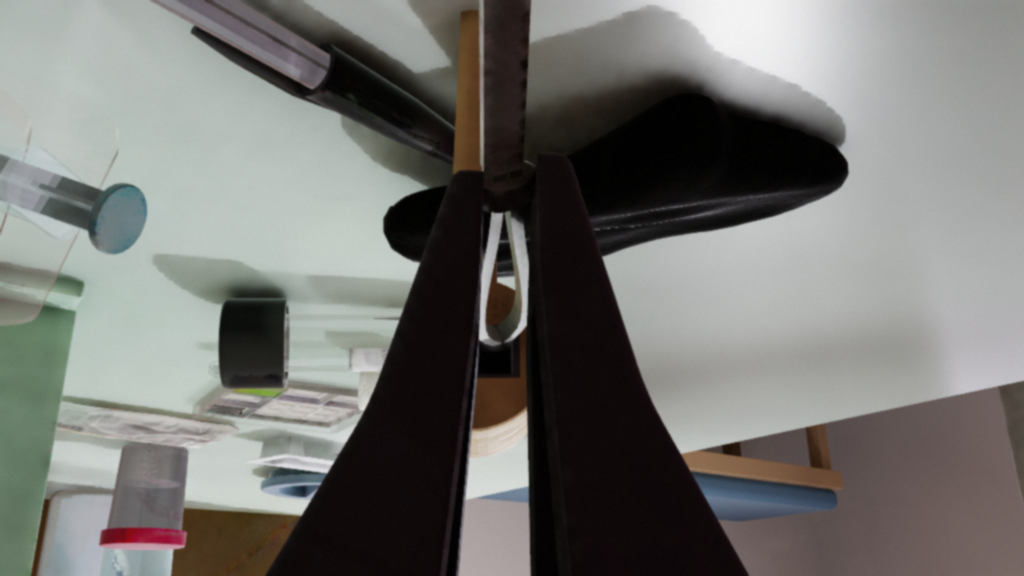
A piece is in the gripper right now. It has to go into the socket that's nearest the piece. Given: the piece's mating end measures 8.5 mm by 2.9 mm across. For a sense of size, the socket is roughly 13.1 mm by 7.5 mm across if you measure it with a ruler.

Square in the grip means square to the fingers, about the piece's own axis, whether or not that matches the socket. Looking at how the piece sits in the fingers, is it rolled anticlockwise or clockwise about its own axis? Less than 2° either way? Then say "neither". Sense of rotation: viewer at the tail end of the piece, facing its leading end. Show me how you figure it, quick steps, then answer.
Across its leading end, its midline runs from (483, 340) to (515, 330)
Square in the fingers, that would run from (482, 334) to (516, 335)
So it's rolled about 20° anticlockwise
Answer: anticlockwise

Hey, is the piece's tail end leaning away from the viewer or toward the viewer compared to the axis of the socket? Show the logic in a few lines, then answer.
Leading end at (499, 335)
50 mm back along its center line: (504, 127)
If it were straight, that would be at (502, 179)
The difference has a component of 54.5 px away from the viewer
At about 8.65 px/mm, that's 54.5 / 8.65 = 6.3 mm
Its tail end leans asin(6.3 / 50) = 7° that way, so its leading end points toward the viewer
Answer: away

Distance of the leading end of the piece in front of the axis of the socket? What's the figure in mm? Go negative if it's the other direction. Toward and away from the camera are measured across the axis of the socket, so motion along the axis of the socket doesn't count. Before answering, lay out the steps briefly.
Leading end at (499, 335), socket at (471, 351)
Gap along the axis ≈ 7.5 mm
Pushed straight in, it lands at (499, 349)
Its miss has a component of 0.9 px away from the viewer
Scale that way ≈ 5.97 px/mm
Offset = 0.9 / 5.97 = 0.2 mm
Answer: -0.2

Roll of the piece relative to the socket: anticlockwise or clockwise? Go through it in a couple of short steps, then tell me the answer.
Across its leading end, its midline runs from (483, 340) to (515, 330)
Matched to the socket, that would run from (482, 335) to (516, 335)
So it's rolled about 18° anticlockwise
Answer: anticlockwise

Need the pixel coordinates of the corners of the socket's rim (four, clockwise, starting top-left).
(431, 329), (512, 329), (512, 373), (430, 374)

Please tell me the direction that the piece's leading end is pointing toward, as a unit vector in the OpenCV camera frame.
[-0.02, 0.48, 0.88]
